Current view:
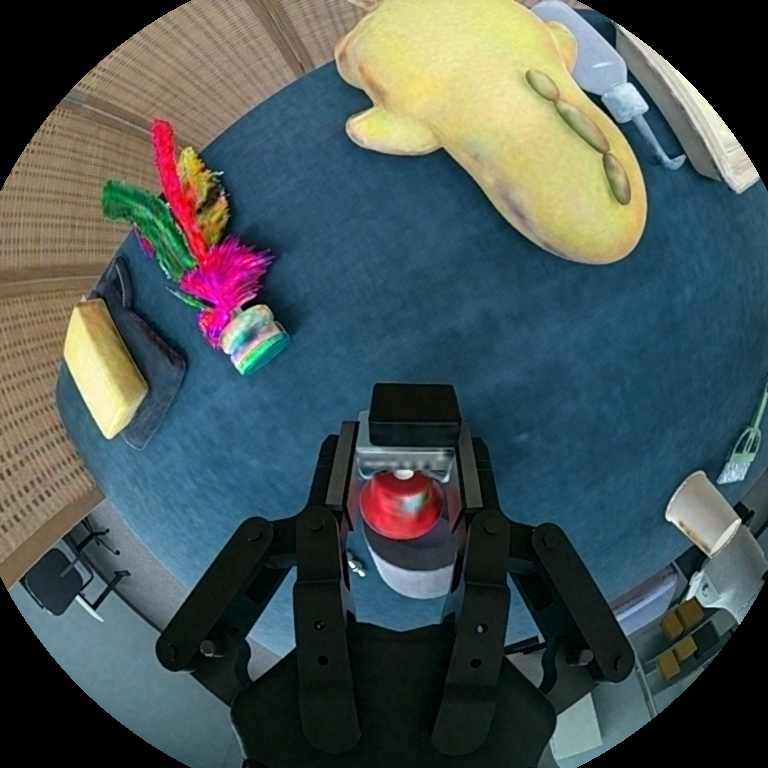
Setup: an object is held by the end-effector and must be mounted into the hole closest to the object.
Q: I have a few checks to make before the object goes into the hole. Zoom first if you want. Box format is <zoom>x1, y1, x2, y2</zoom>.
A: <zoom>290, 310, 540, 560</zoom>
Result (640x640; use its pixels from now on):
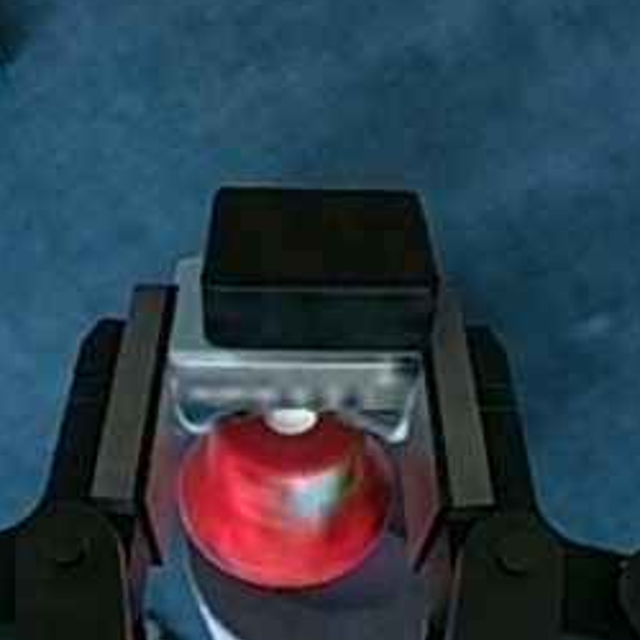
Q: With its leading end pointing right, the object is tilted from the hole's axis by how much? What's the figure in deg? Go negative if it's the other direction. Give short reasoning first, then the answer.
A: Leading end at (285, 499)
50 mm back along its center line: (295, 308)
If it were straight, that would be at (253, 309)
The difference has a component of 41.4 px right
At about 6.93 px/mm, that's 41.4 / 6.93 = 6.0 mm
Its tail end leans asin(6.0 / 50) = 7° that way, so its leading end points left
Answer: -7
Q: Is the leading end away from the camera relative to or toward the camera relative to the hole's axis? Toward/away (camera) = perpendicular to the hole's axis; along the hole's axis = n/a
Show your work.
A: Leading end at (285, 499), hole at (341, 527)
Gap along the axis ≈ 19.6 mm
Pushed straight in, it lands at (293, 549)
Its miss has a component of 15.9 px toward the camera
Scale that way ≈ 3.95 px/mm
Offset = 15.9 / 3.95 = 4.0 mm
Answer: toward
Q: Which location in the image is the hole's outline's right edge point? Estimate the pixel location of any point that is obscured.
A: (435, 513)
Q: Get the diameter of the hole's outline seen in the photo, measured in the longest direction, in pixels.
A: 191
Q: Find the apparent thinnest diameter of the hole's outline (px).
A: 158
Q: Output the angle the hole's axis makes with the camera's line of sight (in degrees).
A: 31
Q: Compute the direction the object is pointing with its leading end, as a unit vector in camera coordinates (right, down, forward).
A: [0.01, 0.83, 0.55]
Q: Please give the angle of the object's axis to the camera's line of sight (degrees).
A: 33
